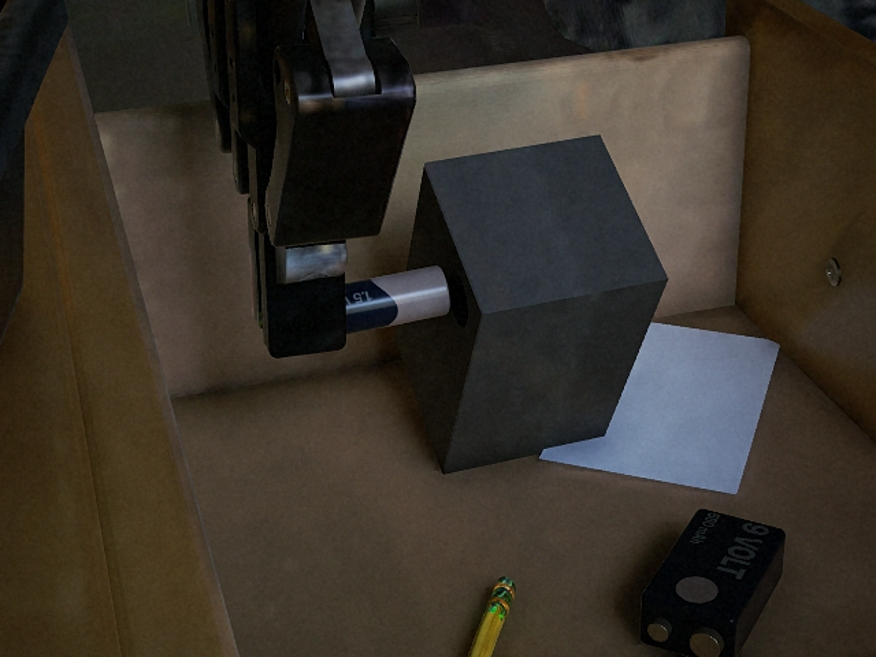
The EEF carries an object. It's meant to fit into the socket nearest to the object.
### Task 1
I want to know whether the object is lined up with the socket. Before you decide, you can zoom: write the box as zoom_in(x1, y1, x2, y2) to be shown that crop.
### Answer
zoom_in(350, 180, 540, 370)
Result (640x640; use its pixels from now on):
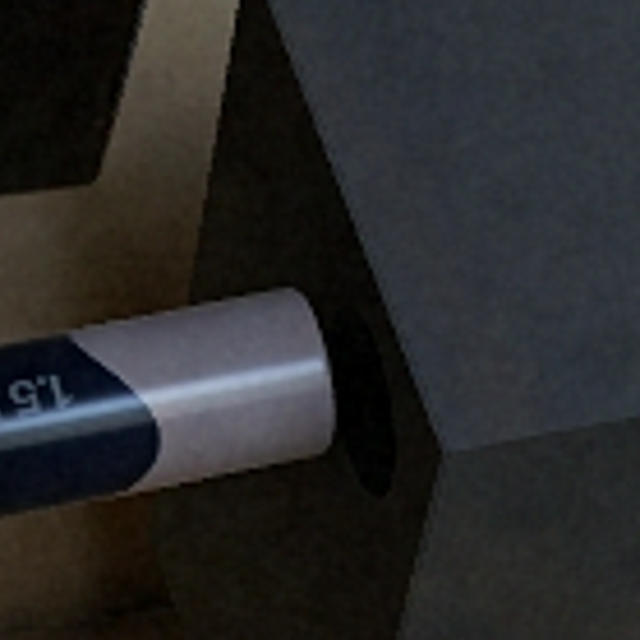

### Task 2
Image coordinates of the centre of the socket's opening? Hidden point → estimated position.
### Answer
(362, 401)

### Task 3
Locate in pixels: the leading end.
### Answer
(322, 367)

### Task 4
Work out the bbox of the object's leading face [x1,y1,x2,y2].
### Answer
[296, 285, 349, 448]

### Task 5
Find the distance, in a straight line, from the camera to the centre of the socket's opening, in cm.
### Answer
43.5 cm

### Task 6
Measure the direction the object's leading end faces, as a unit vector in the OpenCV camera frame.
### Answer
[0.95, -0.20, 0.25]

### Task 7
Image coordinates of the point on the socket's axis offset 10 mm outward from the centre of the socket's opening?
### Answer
(248, 422)

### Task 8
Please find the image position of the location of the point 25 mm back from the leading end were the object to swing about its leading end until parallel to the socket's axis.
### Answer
(35, 420)

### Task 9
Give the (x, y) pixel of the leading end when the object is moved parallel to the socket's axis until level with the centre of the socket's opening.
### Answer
(350, 362)
